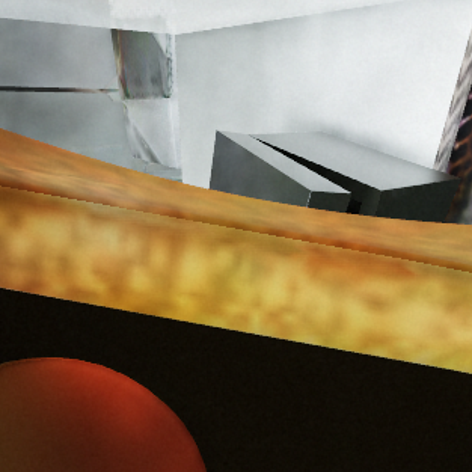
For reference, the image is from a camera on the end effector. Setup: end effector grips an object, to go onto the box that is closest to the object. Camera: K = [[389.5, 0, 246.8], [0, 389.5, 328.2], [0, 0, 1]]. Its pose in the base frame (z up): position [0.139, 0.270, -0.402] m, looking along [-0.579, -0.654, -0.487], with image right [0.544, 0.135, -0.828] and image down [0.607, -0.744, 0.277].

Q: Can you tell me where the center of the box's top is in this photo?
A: (287, 251)
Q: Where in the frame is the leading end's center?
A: (267, 254)
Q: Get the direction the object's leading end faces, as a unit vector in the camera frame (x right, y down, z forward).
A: [0.89, -0.11, 0.44]
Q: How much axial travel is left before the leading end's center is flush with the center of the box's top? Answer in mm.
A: 13.2 mm
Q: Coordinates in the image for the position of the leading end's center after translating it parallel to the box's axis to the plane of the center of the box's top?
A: (286, 249)
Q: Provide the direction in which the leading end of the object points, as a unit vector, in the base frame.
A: [0.17, -0.09, -0.98]
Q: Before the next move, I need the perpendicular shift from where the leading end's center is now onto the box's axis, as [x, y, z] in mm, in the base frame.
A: [1.5, -0.3, 0.0]
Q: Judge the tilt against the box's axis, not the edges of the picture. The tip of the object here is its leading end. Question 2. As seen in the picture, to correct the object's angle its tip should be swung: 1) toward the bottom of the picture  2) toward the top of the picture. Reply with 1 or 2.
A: 2
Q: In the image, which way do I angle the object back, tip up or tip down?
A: Tip up
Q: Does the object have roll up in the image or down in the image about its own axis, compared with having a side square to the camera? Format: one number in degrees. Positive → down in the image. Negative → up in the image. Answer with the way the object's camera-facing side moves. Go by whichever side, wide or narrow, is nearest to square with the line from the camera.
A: 27
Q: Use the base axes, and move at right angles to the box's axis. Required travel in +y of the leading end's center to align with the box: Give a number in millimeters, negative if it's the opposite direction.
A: -0.3
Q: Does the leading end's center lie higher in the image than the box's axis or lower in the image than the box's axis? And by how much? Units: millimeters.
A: higher, 1.1 mm
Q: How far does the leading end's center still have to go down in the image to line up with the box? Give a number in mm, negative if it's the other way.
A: 1.1
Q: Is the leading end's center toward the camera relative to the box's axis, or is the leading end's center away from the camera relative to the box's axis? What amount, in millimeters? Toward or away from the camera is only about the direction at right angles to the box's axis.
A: away, 1.0 mm
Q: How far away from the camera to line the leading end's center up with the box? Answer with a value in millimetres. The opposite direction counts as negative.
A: -1.0
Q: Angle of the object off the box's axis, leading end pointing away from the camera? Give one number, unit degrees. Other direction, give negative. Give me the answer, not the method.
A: -5
